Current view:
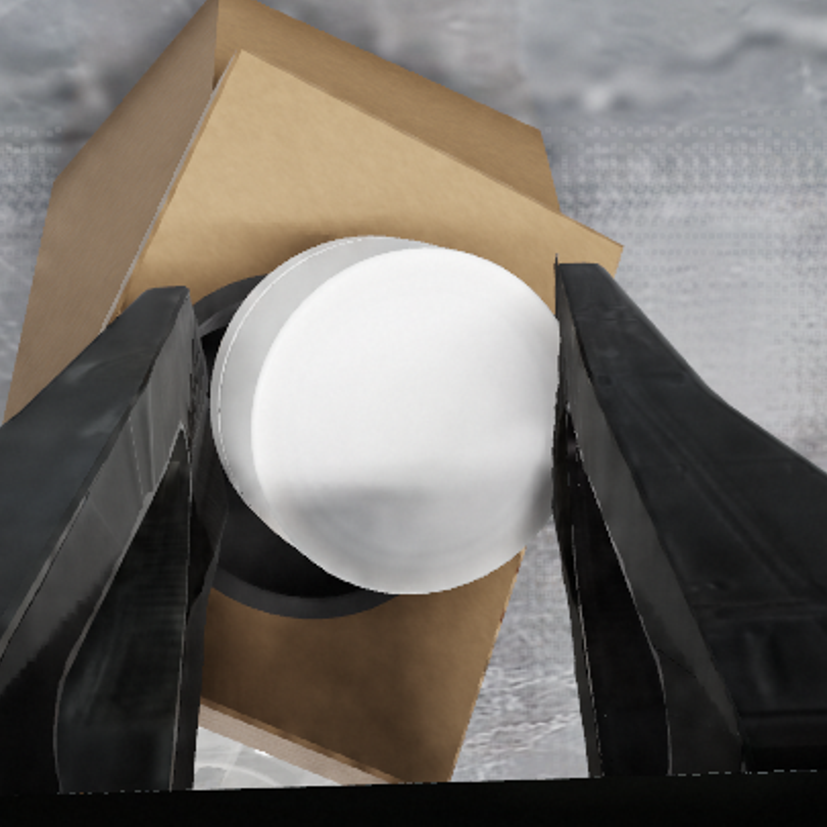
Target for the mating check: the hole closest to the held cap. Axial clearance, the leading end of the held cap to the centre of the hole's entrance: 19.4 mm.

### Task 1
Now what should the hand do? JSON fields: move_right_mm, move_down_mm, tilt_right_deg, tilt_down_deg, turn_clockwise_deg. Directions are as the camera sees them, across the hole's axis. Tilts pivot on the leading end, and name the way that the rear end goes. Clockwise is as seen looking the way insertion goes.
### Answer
{"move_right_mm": -0.2, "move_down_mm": -0.4, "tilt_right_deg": 0, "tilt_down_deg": -23, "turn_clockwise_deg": 0}
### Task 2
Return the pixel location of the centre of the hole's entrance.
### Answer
(308, 440)
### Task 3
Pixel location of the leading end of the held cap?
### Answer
(369, 397)
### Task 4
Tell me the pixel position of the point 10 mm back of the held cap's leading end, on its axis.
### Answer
(400, 412)
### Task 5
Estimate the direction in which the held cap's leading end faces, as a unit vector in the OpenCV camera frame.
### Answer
[-0.34, -0.11, 0.93]
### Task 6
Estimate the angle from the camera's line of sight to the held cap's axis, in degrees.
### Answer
18
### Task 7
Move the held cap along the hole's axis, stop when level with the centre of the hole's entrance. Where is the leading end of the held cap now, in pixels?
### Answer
(310, 444)
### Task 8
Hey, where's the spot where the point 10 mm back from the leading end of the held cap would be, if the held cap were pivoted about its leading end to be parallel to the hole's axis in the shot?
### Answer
(405, 368)
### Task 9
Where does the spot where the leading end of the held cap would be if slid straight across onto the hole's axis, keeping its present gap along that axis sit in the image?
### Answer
(367, 393)
